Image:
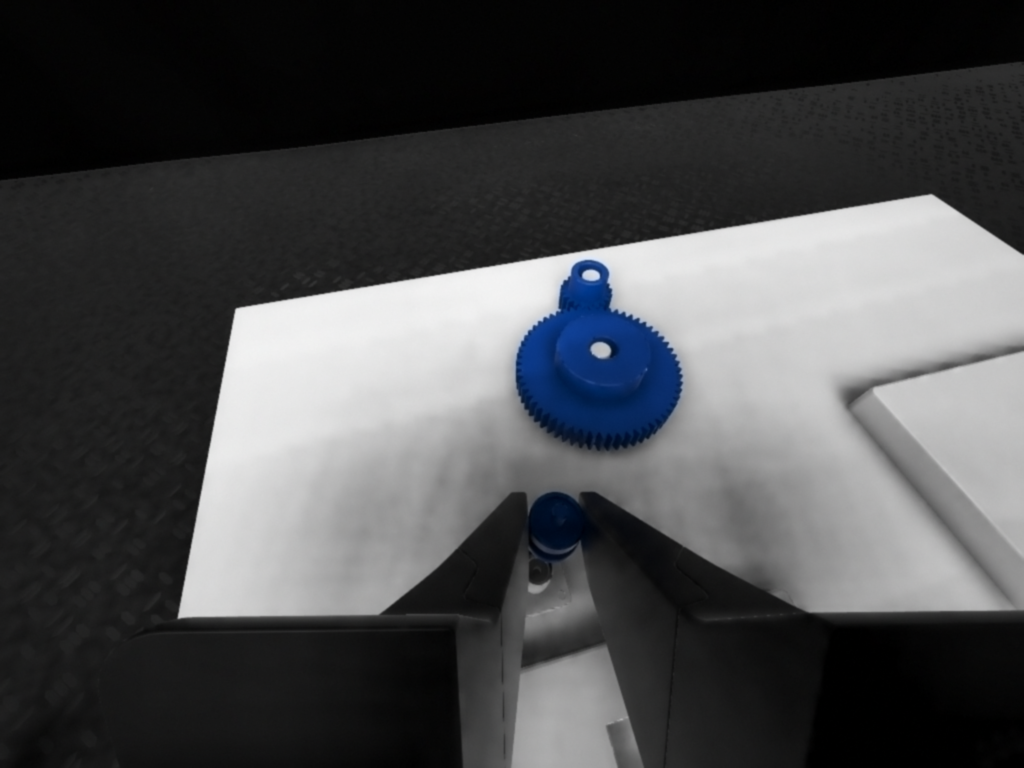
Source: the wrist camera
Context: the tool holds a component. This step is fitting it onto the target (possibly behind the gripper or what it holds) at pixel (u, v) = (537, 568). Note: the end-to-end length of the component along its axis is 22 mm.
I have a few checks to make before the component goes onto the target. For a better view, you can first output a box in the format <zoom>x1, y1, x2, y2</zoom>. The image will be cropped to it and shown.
<zoom>480, 450, 650, 620</zoom>
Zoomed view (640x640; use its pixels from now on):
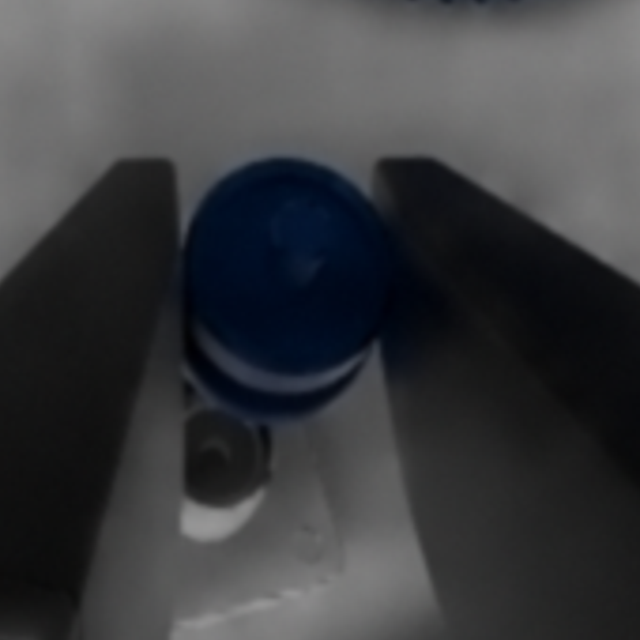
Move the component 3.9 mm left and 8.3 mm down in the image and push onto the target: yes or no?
Yes. It's already straight, so go ahead.
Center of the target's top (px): (216, 447)
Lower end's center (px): (268, 315)
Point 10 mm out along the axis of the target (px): (225, 419)
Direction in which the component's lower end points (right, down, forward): [-0.01, 0.54, 0.84]
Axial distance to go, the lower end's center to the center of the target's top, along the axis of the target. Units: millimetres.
Can't tell exactly from nearly end-on: probably 0 to 5 mm. A look from the side would help.
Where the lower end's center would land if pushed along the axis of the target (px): (265, 323)
